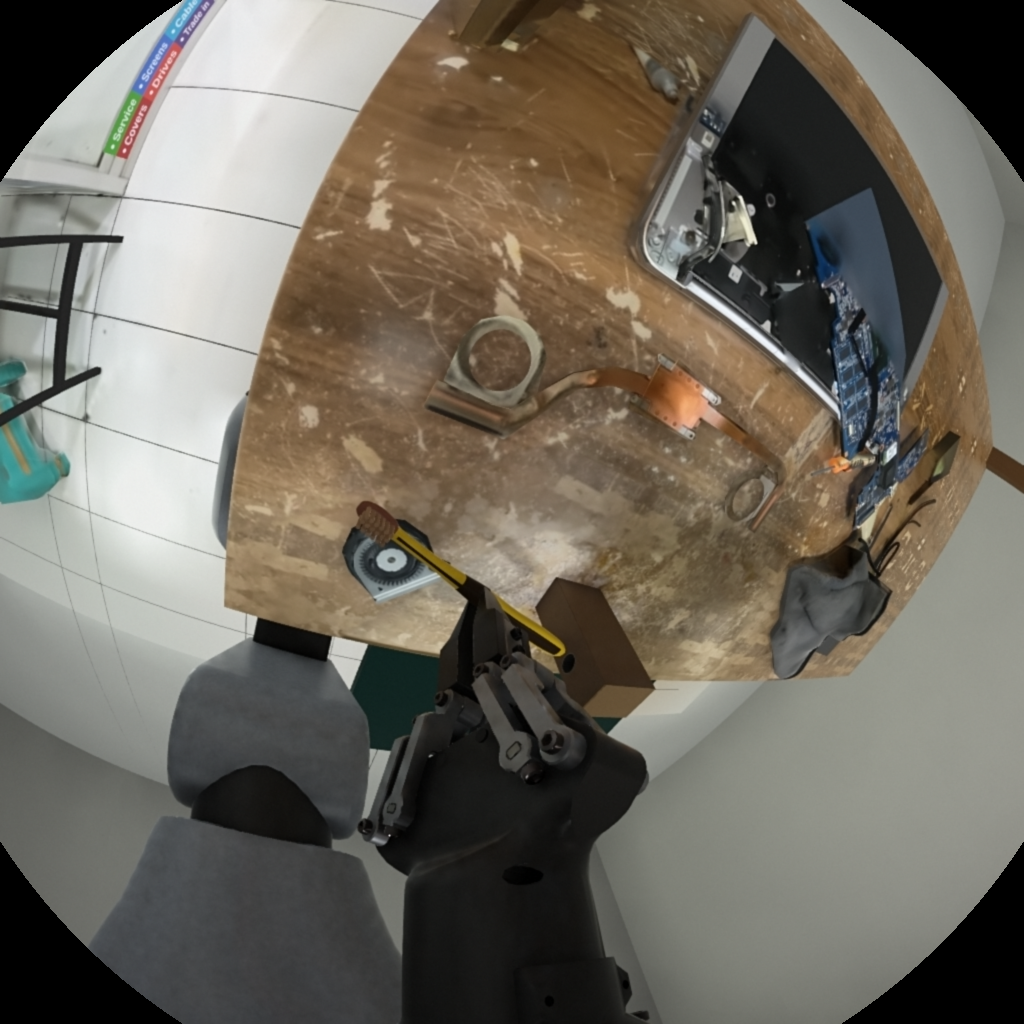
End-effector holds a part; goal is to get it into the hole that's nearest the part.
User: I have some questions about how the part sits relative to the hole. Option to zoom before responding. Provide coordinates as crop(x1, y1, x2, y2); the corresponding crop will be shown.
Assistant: crop(490, 590, 620, 720)
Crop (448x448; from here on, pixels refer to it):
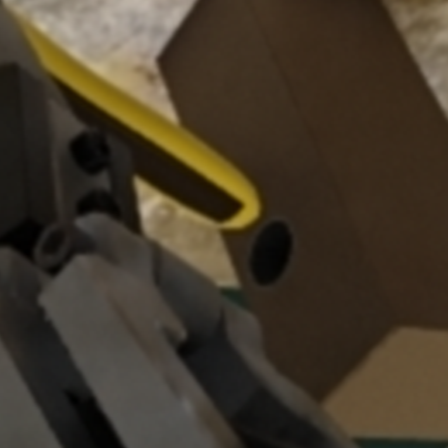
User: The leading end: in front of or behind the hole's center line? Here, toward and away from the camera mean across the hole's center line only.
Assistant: in front
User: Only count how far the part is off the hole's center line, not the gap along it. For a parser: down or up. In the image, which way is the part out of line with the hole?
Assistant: up
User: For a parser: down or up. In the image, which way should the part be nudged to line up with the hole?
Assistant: down
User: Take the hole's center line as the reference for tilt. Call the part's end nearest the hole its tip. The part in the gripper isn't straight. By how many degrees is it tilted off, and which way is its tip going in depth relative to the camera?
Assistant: 11°, tip away from the camera
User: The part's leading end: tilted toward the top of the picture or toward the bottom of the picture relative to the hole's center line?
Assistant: down
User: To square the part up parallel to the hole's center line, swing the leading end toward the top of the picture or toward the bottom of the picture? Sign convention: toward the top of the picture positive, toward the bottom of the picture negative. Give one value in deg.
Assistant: 17
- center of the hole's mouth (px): [270, 253]
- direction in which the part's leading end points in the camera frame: [0.67, 0.60, 0.44]
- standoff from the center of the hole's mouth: 1.20 cm
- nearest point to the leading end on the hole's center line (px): [215, 244]
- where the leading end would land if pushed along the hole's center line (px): [305, 225]
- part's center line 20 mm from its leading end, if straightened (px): [149, 198]
